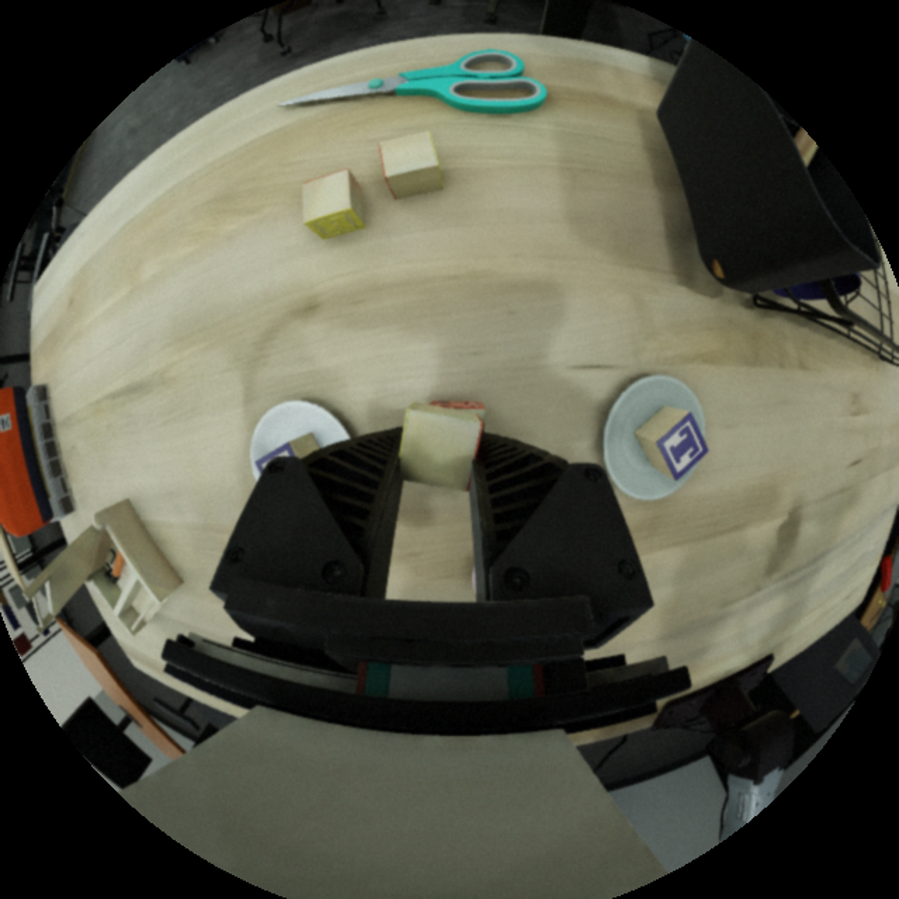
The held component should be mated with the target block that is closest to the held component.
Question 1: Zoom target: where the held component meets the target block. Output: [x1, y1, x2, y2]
[380, 360, 530, 510]
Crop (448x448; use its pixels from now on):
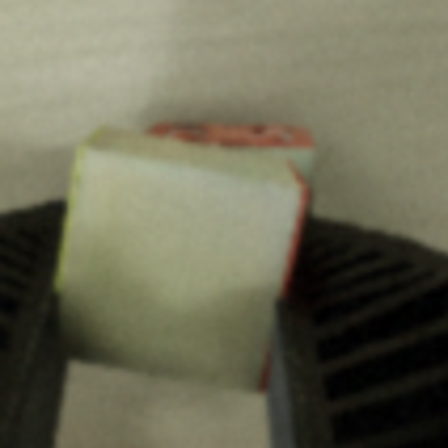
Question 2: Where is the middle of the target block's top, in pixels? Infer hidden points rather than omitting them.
(223, 230)
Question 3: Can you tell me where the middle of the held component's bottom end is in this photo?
(180, 231)
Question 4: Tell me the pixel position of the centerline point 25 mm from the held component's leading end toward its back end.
(174, 267)
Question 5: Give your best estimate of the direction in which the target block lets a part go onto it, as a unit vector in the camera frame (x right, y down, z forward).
[0.06, -0.23, 0.97]
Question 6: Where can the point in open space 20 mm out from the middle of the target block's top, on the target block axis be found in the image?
(217, 257)
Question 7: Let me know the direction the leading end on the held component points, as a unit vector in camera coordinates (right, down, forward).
[0.00, -0.23, 0.97]
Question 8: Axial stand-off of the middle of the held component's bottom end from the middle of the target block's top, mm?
Hard to tell when looking along the axis: about 0 to 15 mm. A look from the side would settle it.
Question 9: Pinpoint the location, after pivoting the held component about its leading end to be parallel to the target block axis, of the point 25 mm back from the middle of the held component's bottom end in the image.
(164, 267)
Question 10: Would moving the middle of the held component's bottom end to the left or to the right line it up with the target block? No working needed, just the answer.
Right
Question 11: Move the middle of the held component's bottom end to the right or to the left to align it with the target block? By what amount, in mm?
Right, 7 mm
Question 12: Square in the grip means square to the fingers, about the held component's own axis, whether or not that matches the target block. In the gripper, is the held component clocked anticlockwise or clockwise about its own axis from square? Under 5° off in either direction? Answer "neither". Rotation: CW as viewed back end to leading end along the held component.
Clockwise
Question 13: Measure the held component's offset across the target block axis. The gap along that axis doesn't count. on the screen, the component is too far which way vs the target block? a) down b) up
b
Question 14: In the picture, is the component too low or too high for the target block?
It's too high in the picture.
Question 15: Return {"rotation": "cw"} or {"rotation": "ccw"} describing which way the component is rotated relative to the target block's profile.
{"rotation": "cw"}
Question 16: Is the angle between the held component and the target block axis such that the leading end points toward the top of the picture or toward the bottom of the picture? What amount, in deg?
0°
